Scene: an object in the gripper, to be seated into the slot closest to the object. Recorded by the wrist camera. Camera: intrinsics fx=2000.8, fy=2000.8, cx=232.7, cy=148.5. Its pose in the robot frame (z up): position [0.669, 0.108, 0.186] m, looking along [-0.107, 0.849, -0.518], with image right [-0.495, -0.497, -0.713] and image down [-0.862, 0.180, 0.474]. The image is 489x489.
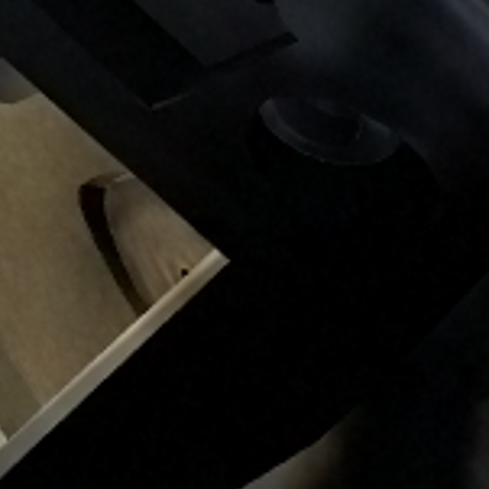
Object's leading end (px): [172, 270]
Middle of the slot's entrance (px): [174, 277]
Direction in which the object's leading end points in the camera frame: [-0.31, 0.08, 0.95]
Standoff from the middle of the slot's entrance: 2.7 mm
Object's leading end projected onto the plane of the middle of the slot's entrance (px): [162, 273]
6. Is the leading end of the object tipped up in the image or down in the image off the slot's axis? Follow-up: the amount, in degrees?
3° up
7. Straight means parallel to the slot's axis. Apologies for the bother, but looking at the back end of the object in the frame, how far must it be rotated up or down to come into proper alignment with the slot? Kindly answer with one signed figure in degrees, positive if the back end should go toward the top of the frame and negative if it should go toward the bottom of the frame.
+3°
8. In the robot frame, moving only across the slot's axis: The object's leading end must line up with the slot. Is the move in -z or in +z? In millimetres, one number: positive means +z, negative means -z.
-1.2
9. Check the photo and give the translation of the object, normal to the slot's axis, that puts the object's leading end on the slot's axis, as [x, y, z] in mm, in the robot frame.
[-1.2, 0.0, -1.2]
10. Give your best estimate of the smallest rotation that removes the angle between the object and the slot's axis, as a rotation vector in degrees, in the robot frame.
[13, 0, -1]
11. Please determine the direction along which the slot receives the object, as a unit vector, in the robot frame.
[0.00, 1.00, 0.00]
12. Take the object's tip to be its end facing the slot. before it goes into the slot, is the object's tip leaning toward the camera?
no
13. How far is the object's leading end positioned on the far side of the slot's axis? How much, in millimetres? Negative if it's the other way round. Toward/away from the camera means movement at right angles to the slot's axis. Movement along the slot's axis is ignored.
-1.5
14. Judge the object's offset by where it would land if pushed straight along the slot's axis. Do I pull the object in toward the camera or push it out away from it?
Push it out away from the camera, 1.5 mm.
